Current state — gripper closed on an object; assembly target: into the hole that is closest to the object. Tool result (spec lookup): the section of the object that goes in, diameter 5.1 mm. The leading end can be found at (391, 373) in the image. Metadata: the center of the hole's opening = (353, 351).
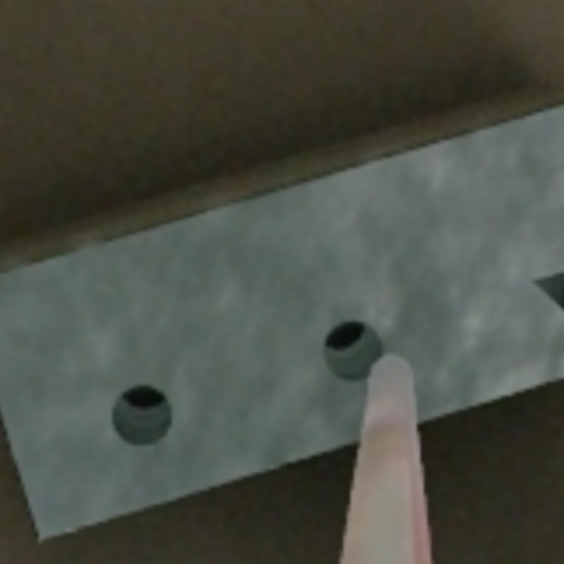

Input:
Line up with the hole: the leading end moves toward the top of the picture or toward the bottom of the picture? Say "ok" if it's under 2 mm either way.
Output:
ok

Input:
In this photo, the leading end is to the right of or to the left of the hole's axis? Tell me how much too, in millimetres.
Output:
3.8 mm right

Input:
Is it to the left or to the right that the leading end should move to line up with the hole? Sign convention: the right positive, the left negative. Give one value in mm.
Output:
-3.8

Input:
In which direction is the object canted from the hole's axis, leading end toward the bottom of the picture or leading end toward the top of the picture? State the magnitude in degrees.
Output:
1 deg down

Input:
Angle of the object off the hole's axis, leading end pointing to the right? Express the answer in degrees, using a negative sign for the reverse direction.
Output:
5

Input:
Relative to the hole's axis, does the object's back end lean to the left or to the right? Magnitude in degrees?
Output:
5 deg left

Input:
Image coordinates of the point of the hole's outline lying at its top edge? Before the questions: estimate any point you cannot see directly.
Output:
(353, 321)

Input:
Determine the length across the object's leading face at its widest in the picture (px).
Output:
40

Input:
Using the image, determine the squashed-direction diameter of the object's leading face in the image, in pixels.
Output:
39

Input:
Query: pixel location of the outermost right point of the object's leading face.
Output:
(411, 373)

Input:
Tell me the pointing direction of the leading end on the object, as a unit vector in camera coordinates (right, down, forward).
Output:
[-0.02, -0.04, 1.00]

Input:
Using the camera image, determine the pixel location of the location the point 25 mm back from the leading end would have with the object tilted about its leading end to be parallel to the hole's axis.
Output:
(413, 410)

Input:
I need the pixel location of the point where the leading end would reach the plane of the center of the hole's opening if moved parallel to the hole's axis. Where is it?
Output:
(385, 364)

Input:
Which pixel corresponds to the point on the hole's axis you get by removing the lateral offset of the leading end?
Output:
(358, 360)
